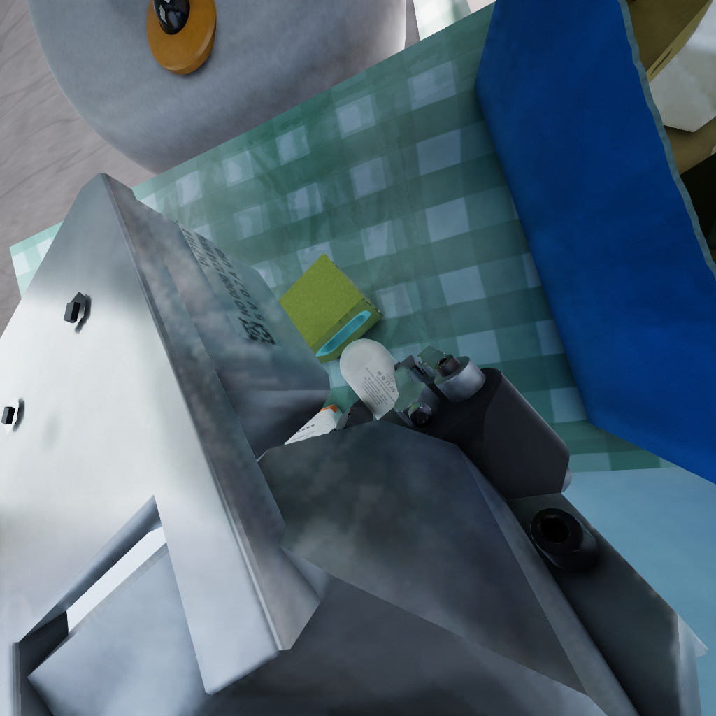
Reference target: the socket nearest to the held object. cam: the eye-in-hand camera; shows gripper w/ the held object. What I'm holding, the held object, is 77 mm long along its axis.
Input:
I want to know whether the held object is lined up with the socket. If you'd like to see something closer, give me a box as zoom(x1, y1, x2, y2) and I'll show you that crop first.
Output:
zoom(290, 310, 420, 440)
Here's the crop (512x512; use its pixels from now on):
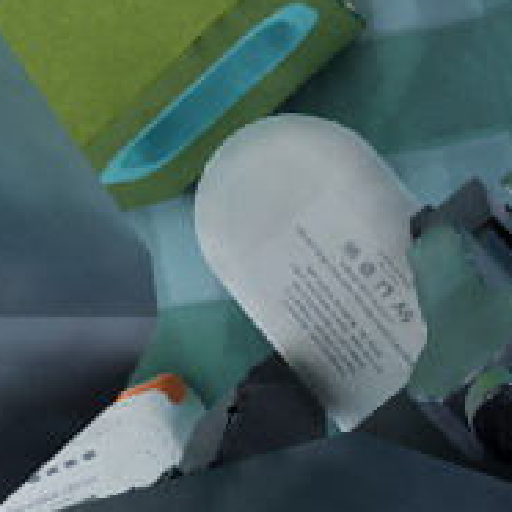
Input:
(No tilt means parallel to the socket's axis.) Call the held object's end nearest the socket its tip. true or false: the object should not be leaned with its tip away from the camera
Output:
true
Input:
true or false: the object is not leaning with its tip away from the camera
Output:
false
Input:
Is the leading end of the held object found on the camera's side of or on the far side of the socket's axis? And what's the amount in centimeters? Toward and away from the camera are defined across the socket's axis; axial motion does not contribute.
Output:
Unclear from this view: somewhere between 0.30 cm to the camera's side and 0.80 cm to the far side. I'd look again from closer, or from another side.
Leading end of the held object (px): [237, 140]
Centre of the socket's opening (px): [212, 97]
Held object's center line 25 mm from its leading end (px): [319, 239]
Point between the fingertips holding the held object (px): [369, 283]
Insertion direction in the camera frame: [-0.64, -0.76, 0.09]
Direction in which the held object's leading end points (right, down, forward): [-0.63, -0.76, 0.17]
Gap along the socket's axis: 1.00 cm
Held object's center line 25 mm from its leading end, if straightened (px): [320, 239]
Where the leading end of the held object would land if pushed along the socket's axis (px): [204, 101]
